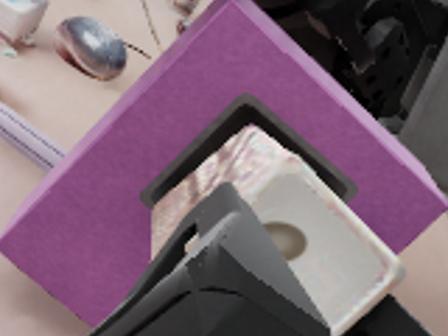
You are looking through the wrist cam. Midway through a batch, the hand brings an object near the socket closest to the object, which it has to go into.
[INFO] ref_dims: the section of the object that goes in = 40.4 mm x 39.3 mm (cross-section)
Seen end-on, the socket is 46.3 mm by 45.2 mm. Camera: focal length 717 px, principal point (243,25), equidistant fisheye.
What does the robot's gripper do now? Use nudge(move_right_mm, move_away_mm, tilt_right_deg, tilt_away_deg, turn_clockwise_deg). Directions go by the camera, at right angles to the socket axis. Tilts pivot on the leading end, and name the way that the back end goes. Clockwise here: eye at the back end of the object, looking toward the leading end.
nudge(1.5, 7.4, -10, 6, -6)
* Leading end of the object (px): (244,209)
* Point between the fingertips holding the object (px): (285,250)
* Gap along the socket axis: 26 mm
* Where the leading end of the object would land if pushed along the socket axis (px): (243,173)
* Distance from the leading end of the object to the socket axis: 8 mm
